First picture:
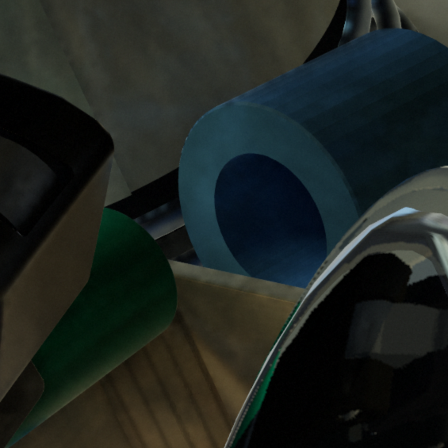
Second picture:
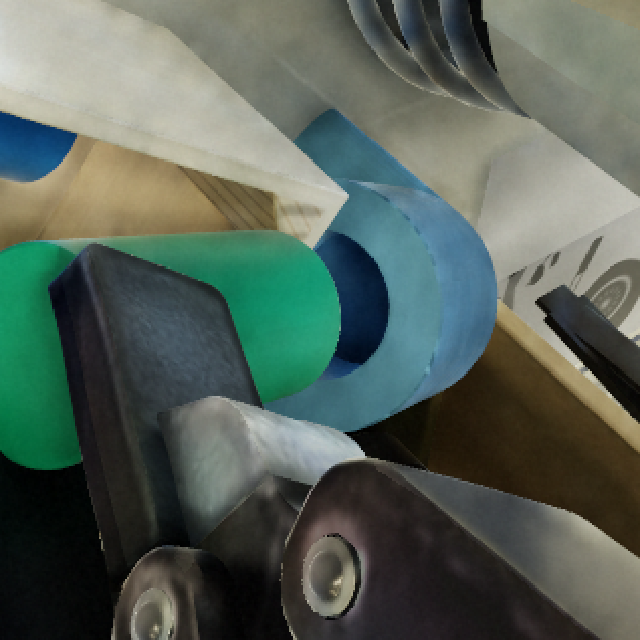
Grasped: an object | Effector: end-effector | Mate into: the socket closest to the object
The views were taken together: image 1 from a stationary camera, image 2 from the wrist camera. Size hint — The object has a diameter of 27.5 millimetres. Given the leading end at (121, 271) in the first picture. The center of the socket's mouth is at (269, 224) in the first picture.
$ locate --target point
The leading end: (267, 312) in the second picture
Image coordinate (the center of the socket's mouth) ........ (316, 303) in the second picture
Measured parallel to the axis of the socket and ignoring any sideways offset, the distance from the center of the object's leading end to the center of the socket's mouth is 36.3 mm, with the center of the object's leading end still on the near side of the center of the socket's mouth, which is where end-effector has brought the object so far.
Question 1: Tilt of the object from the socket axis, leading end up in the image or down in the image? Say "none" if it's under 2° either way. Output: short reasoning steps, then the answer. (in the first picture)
Leading end at (121, 271)
10 mm back along its center line: (87, 295)
If it were straight, that would be at (83, 291)
The difference has a component of 5.3 px down in the image
At about 5.42 px/mm, that's 5.3 / 5.42 = 1.0 mm
Its rear end leans asin(1.0 / 10) = 6° that way, so its leading end points up in the image
So: Up
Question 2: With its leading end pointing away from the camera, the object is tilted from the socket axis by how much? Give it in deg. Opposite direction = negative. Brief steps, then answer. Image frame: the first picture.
If it were straight, the object would be seen about 53° from end-on
It's seen about 51° from end-on
Its rear end leans 53 - 51 = 2° toward the camera, so its leading end points away from the camera
So: 2
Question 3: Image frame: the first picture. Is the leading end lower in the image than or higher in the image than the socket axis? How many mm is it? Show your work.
Leading end at (121, 271), socket at (269, 224)
Gap along the axis ≈ 36.3 mm
Pushed straight in, it lands at (251, 201)
Its miss has a component of 28.1 px up in the image
Scale that way ≈ 5.07 px/mm
Offset = 28.1 / 5.07 = 5.5 mm
So: 5.5 mm higher
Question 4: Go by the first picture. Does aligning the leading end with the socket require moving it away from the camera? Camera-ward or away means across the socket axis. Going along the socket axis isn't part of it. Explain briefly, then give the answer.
The first picture: leading end at (121, 271), socket at (269, 224)
The second picture: leading end at (267, 312), socket at (316, 303)
Let g be the gap along the axis, d the offset away from the first picture's camera, and s the offset downward in the first picture
s ≈ -5.5 mm
In the first picture it looks 28.6 mm out along the axis: 0.76 g + 0.65 d + 0.01 s = 28.6
In the second picture it looks 0.2 mm across the axis (down is positive): -0.95 d - 0.32 s = 0.2
Solving: g = 36.3 mm, d = 1.6 mm
So: No
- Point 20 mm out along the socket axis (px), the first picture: (200, 262)
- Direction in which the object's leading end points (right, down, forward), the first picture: [0.56, -0.46, 0.70]
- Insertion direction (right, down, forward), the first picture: [0.63, -0.39, 0.67]
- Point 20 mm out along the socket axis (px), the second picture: (275, 310)
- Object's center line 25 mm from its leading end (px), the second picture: (181, 328)
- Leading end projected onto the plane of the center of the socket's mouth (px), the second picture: (343, 300)
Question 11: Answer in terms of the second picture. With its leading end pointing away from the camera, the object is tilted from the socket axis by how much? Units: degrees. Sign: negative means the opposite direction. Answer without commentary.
-6
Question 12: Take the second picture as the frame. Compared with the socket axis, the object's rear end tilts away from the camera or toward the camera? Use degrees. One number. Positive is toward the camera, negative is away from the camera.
-6
